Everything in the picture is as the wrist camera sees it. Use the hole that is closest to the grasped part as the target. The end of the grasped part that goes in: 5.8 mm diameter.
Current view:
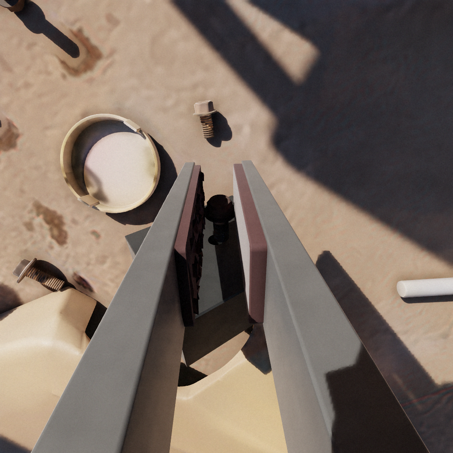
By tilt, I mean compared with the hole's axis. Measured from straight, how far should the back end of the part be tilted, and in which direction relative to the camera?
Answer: 4.1°, away from the camera
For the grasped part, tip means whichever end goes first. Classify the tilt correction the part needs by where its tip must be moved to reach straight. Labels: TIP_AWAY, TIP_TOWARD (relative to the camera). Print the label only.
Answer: TIP_TOWARD
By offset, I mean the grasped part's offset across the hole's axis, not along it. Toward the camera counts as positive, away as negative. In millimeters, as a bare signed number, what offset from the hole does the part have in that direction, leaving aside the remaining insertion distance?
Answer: 2.2
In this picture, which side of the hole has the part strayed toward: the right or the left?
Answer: It has strayed toward the right.
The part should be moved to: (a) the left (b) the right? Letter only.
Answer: a
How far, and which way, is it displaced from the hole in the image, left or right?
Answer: 2.3 mm right
